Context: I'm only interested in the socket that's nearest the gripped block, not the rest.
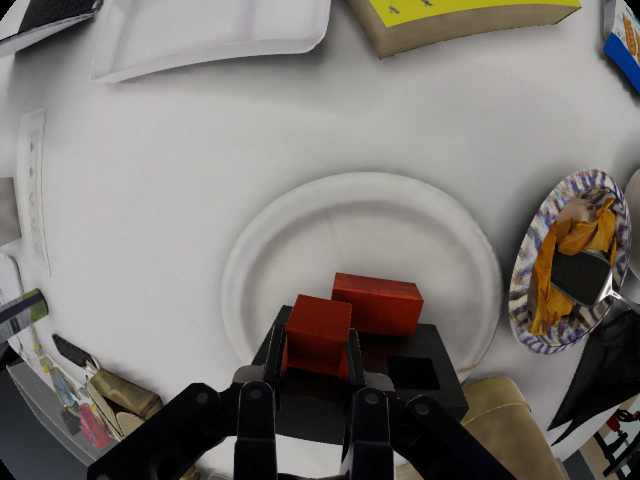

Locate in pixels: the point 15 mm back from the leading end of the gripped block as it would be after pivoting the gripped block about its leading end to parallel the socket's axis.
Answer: (318, 330)

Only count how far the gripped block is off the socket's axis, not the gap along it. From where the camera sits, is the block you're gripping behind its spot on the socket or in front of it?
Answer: In front

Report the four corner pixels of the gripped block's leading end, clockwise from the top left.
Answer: (295, 329), (343, 339), (338, 377), (283, 365)

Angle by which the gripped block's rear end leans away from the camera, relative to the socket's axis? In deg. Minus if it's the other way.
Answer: -11

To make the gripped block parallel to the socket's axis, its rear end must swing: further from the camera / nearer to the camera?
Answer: Further

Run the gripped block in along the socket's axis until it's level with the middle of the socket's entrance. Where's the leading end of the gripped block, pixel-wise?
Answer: (314, 362)

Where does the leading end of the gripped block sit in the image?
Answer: (315, 352)

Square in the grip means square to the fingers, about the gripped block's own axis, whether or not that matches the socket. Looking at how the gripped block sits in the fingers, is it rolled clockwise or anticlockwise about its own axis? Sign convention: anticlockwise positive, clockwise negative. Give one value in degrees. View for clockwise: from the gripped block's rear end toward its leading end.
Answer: -9

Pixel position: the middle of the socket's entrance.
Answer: (311, 360)

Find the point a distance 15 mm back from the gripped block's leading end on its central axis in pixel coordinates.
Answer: (318, 334)

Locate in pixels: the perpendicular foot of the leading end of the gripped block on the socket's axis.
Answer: (312, 350)

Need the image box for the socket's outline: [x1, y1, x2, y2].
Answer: [279, 341, 338, 381]

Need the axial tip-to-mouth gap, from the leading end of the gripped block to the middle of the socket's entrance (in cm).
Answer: 0.78
